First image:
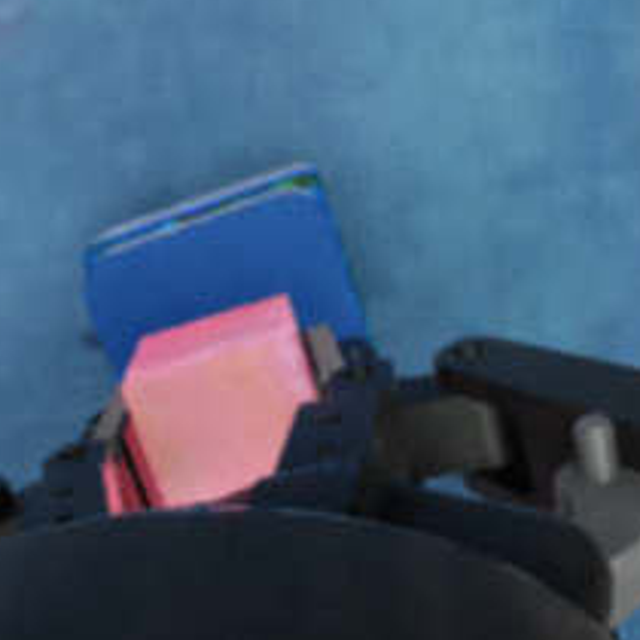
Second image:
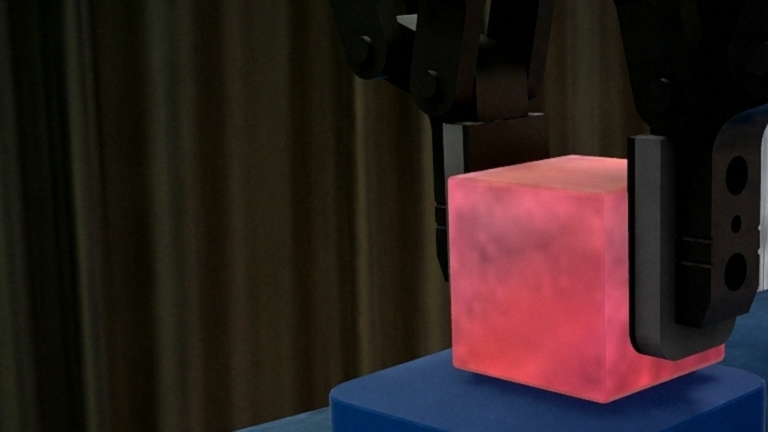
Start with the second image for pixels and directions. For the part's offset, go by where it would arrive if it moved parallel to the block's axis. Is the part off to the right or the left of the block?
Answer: It's off to the right.
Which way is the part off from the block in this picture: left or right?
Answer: right
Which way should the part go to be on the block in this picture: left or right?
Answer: left
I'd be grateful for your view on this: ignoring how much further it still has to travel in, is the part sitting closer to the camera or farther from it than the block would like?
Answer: farther
